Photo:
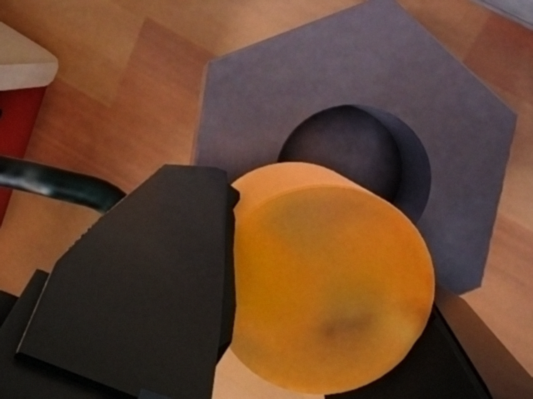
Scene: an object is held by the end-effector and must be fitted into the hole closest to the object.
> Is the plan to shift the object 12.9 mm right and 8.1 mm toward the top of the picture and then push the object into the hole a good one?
Yes. It's already straight, so go ahead.
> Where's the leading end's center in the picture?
[291, 242]
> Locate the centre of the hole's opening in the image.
[354, 181]
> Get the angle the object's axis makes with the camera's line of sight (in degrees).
17°
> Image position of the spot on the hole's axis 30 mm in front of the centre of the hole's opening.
[417, 211]
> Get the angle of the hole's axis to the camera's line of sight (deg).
17°
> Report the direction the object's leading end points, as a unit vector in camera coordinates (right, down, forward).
[-0.13, -0.18, 0.98]
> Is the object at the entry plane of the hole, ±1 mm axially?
no
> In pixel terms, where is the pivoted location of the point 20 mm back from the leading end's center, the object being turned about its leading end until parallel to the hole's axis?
[319, 278]
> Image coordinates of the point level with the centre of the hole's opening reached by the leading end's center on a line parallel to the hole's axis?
[280, 228]
